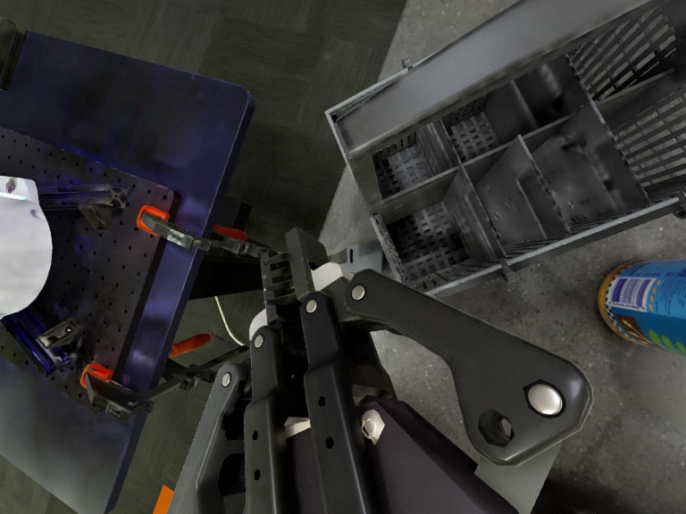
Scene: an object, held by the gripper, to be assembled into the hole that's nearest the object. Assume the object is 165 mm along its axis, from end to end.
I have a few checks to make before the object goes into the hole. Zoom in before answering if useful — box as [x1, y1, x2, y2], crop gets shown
[300, 220, 400, 320]
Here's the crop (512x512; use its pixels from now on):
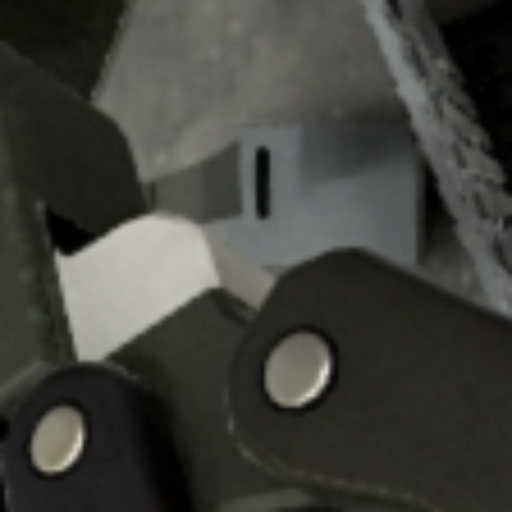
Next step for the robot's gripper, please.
Swing the object's back end 5.9 deg toward the top of the picture, pivoting on its leading end. Then guide it straight in.
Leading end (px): [236, 178]
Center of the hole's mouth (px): [262, 183]
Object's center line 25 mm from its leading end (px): [212, 185]
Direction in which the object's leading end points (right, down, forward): [0.18, -0.06, 0.98]
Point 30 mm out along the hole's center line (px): [233, 175]
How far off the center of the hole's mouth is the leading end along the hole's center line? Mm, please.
Hard to tell when looking along the axis: about 6 to 36 mm. A side view would help.
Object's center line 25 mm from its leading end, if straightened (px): [207, 170]
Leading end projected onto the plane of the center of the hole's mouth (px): [264, 185]
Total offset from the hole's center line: 1 mm
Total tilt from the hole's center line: 6.2 deg
